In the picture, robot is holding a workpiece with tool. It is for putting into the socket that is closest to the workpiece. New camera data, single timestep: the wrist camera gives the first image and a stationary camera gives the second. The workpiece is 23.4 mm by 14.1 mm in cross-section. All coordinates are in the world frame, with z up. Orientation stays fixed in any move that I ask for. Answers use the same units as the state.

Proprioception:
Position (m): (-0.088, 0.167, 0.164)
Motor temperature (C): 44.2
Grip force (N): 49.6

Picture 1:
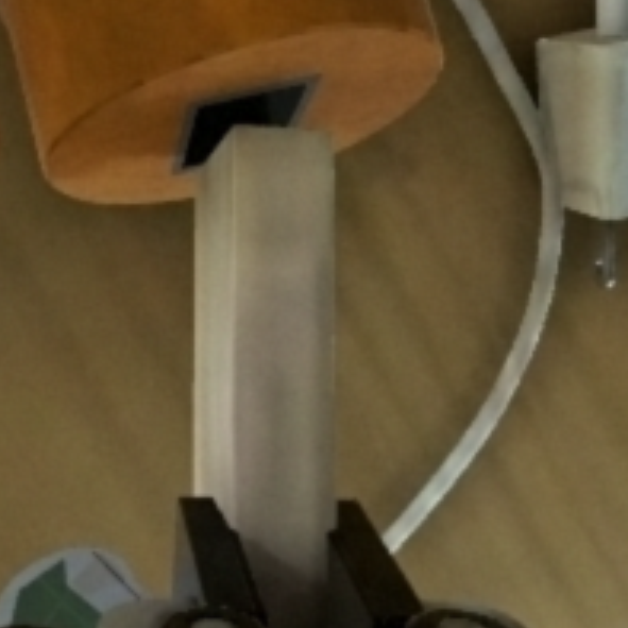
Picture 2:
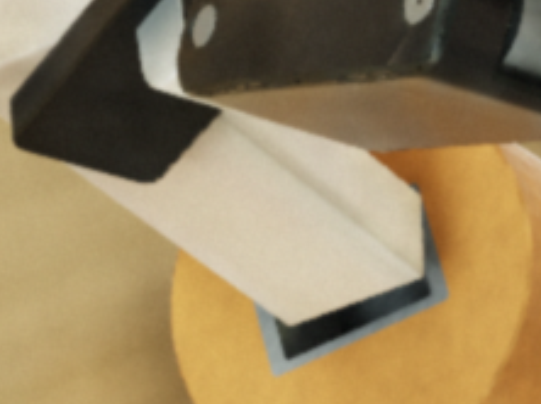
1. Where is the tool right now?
(-0.088, 0.167, 0.164)
